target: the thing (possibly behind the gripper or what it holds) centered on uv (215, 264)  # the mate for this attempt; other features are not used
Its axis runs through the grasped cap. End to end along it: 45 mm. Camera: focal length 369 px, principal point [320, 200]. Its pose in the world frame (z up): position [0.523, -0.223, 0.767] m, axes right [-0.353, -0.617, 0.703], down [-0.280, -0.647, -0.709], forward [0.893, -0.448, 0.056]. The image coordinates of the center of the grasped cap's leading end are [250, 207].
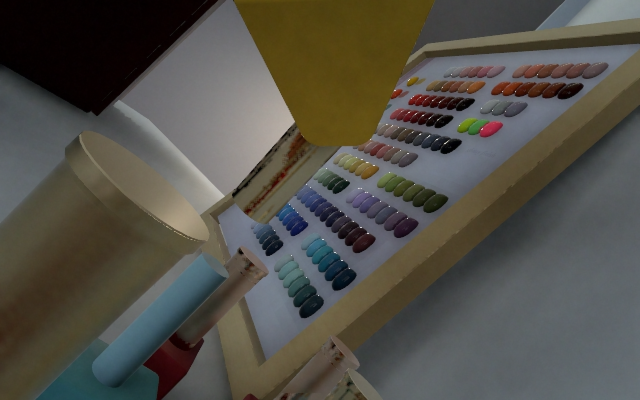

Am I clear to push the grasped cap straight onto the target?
No. Tilt the grasped cap's back end 14° to the far side, pivoting on its bottom. Shift the grasped cap 4.2 mm toward the bottom of the picture and 3.8 mm to the near side. Then push it straight on.
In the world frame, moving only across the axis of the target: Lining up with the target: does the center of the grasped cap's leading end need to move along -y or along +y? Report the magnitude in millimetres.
2.6 mm -y
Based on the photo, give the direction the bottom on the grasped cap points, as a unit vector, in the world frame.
[0.22, -0.12, -0.97]
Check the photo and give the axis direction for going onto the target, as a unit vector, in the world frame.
[0.00, 0.00, -1.00]
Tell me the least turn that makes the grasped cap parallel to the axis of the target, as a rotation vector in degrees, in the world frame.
[7, 13, 0]
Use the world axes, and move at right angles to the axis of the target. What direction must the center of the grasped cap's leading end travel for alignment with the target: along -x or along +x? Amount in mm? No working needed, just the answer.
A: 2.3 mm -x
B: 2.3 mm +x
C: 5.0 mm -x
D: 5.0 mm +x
C
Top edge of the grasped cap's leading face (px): [233, 191]
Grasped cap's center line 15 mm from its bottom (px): [287, 167]
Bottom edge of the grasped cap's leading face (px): [267, 223]
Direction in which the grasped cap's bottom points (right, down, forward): [-0.68, 0.70, 0.19]
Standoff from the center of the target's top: 16.4 mm
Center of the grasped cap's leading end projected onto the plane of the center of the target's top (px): [206, 251]
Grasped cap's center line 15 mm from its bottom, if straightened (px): [290, 168]
